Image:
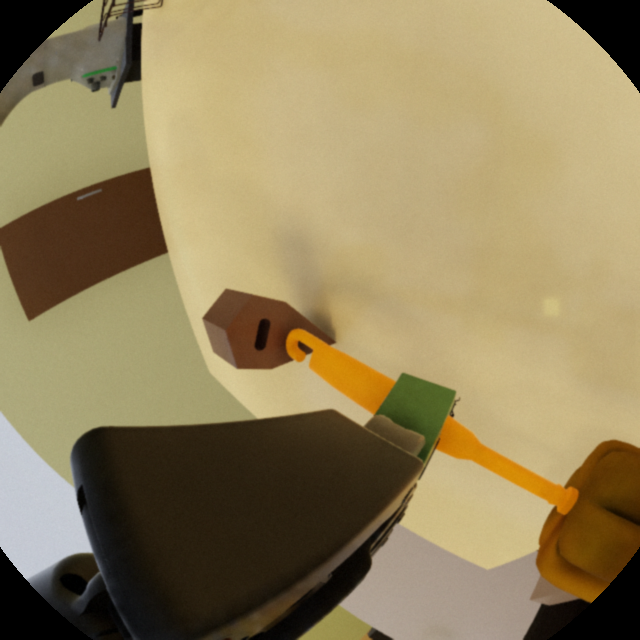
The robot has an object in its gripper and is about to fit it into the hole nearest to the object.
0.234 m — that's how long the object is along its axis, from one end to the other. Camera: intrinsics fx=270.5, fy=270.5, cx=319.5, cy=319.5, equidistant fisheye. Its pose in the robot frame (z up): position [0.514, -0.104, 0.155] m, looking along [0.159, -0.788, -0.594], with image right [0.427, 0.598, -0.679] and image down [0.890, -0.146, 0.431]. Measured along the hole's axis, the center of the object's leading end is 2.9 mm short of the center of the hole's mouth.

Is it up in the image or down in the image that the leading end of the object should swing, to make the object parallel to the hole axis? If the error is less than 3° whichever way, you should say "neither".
Down

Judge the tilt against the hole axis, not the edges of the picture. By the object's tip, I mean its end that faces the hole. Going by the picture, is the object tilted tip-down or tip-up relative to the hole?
tip-up

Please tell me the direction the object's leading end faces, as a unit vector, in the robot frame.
[-0.45, -0.89, -0.12]

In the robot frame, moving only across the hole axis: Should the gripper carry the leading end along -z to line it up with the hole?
No

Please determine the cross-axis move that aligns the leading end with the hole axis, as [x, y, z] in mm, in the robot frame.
[-8.3, 3.3, 14.1]

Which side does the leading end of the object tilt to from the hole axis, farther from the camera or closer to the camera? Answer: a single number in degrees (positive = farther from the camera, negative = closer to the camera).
1

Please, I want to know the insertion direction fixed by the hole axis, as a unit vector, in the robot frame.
[-0.37, -0.93, 0.00]

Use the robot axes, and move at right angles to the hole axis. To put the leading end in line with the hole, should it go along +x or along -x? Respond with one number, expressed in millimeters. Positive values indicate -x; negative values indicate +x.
8.3

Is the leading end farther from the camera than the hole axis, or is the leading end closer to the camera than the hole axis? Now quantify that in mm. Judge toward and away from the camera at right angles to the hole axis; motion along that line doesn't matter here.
Farther, 16.2 mm

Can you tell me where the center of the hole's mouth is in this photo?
(262, 334)

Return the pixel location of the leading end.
(289, 337)

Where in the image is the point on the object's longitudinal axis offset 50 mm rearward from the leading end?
(353, 378)

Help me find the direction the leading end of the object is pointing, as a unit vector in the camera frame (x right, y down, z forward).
[-0.64, -0.32, 0.70]

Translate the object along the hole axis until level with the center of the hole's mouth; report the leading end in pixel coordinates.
(286, 336)

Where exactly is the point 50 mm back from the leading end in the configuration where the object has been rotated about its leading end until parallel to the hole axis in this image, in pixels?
(361, 364)

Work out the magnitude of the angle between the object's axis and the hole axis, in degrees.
8°

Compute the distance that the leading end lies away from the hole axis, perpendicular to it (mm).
16.7 mm
